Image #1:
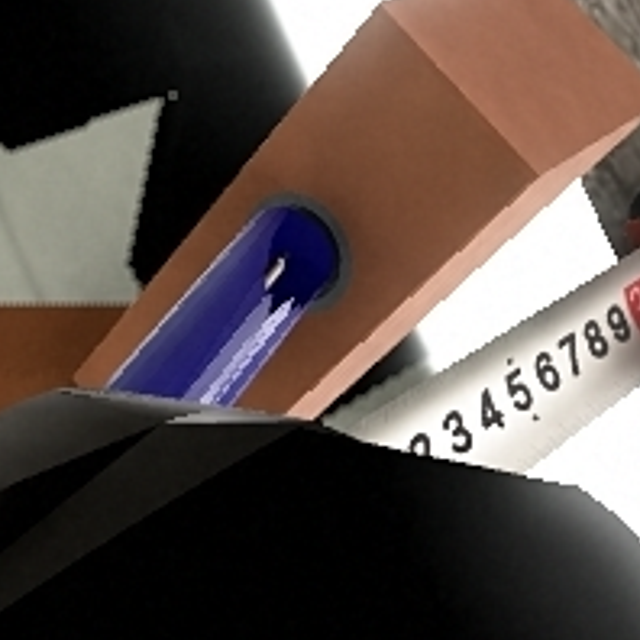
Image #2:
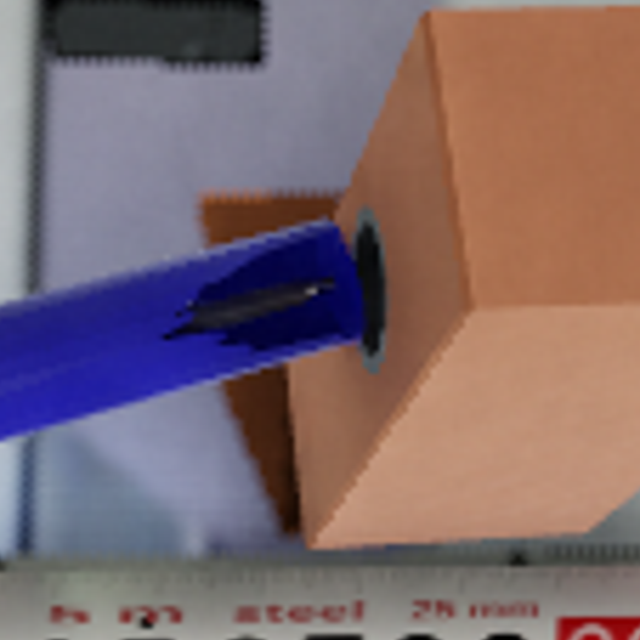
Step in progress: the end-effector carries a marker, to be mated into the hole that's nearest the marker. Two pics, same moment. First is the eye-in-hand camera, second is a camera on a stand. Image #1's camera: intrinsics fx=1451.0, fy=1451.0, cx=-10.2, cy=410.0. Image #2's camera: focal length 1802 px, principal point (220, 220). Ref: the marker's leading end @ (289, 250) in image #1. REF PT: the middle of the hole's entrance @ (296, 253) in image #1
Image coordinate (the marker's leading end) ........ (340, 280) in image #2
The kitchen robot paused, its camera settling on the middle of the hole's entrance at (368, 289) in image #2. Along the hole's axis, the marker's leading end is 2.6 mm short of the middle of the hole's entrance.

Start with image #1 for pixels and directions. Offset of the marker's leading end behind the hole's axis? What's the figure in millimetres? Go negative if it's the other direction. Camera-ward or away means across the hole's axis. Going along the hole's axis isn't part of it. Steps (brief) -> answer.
Image #1: leading end at (289, 250), hole at (296, 253)
Image #2: leading end at (340, 280), hole at (368, 289)
Let g be the gap along the axis, d the offset away from image #1's camera, and s the offset downward in image #1
s ≈ -0.7 mm
In image #1 it looks 0.4 mm out along the axis: 0.63 g + 0.77 d = 0.4
In image #2 it looks 2.2 mm out along the axis: 0.98 g + 0.21 d - 0.02 s = 2.2
Solving: g = 2.6 mm, d = -1.6 mm
Final answer: -1.6

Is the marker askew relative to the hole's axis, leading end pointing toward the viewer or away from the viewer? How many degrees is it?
Away, 5 degrees
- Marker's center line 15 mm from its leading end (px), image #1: (228, 323)
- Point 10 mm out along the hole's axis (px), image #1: (240, 284)
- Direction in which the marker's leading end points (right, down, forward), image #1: [0.53, -0.55, 0.65]
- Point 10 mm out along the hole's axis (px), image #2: (245, 294)
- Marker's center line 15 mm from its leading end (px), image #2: (160, 328)
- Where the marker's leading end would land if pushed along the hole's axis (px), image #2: (372, 279)
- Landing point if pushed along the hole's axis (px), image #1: (303, 242)
